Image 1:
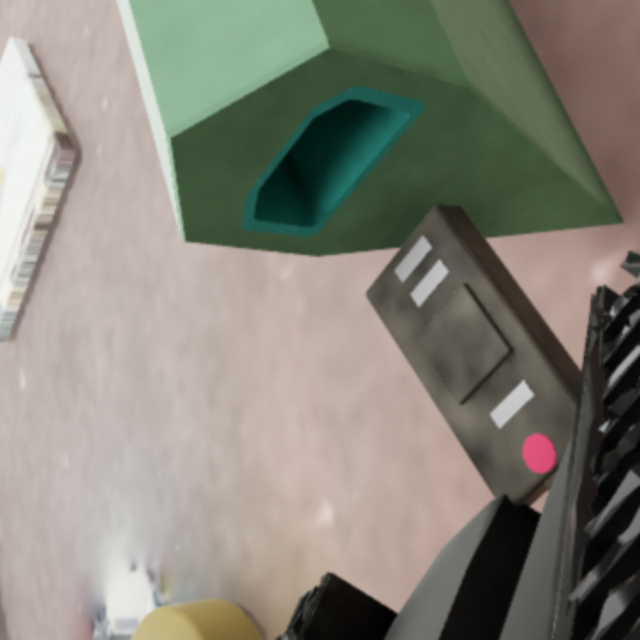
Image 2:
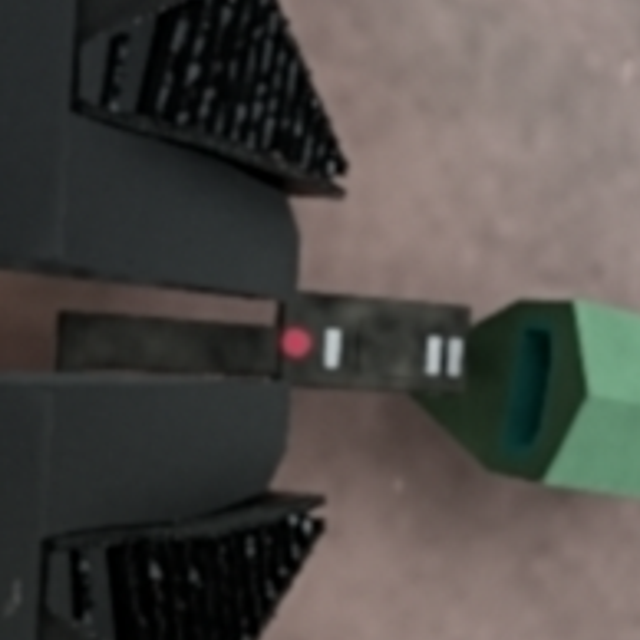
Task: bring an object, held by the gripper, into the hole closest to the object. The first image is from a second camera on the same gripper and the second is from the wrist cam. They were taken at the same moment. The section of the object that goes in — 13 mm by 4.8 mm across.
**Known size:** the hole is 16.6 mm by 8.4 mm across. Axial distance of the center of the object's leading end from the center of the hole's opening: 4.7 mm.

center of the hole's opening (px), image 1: (322, 166)
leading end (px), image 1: (410, 249)
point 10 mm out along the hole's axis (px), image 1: (355, 258)
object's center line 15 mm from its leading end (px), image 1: (493, 371)
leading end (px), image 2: (464, 350)
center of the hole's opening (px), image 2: (530, 387)
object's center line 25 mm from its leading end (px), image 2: (284, 337)
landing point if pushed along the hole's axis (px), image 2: (493, 356)
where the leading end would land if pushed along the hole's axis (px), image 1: (395, 210)

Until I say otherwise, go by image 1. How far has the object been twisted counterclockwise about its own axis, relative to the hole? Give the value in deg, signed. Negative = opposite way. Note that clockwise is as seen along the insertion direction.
-2

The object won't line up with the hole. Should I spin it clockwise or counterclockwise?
Spin it 2° counterclockwise.

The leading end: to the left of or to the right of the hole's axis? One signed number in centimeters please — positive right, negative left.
0.5

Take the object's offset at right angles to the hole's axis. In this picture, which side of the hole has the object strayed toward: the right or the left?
It has strayed toward the right.

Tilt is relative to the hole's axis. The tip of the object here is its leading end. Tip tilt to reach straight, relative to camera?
2° away from the camera.

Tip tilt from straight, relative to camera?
2° toward the camera.

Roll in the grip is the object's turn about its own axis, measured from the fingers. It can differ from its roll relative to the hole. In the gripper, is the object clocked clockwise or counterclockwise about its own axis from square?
clockwise

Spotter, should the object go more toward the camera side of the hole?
Yes

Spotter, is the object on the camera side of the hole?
No

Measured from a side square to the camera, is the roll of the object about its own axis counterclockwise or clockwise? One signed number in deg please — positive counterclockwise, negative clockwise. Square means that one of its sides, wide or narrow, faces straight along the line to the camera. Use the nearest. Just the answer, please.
34

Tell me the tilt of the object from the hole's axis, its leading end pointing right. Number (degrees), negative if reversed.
-11
